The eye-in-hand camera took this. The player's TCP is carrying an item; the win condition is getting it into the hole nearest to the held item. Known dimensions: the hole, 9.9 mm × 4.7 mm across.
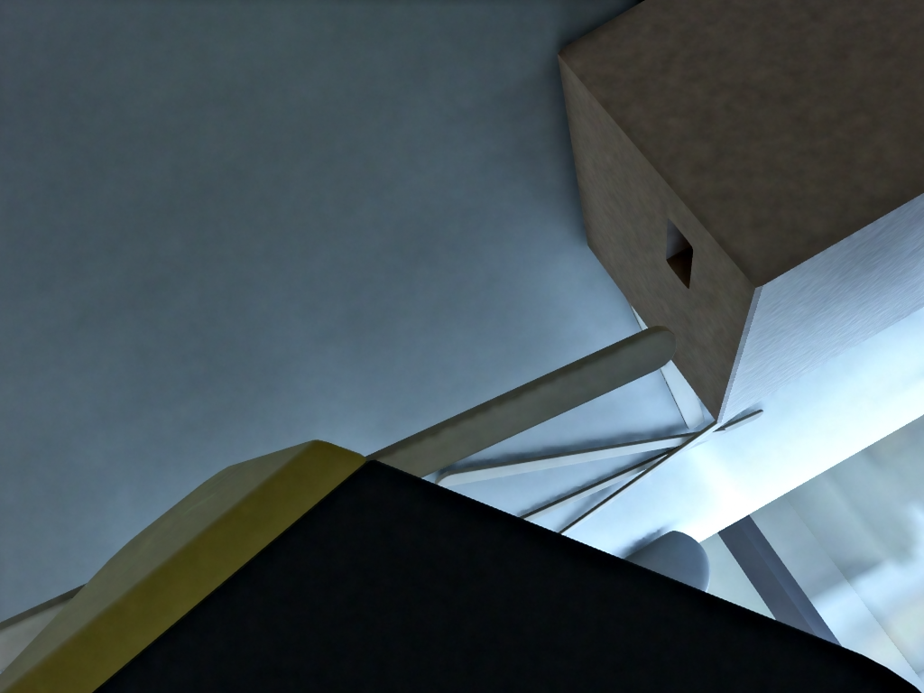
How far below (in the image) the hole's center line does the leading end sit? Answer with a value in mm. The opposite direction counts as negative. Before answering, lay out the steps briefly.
Leading end at (674, 339), hole at (678, 255)
Gap along the axis ≈ 3.2 mm
Pushed straight in, it lands at (697, 325)
Its miss has a component of 70.8 px toward the bottom of the picture
Scale that way ≈ 8.66 px/mm
Offset = 70.8 / 8.66 = 8.2 mm
=> 8.2

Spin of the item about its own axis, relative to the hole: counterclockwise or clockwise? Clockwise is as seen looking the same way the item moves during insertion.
counterclockwise

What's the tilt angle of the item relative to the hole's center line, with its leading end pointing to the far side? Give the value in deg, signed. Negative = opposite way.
5

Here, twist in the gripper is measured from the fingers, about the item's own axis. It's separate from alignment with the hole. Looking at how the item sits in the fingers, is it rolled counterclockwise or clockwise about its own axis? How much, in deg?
counterclockwise, 10 deg

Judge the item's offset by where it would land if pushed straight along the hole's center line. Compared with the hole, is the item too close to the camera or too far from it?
Too far
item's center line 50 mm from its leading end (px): (293, 513)
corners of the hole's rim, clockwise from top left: (667, 216), (693, 247), (689, 290), (665, 261)
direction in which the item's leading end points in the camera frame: [0.91, -0.41, 0.06]
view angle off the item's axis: 71 deg
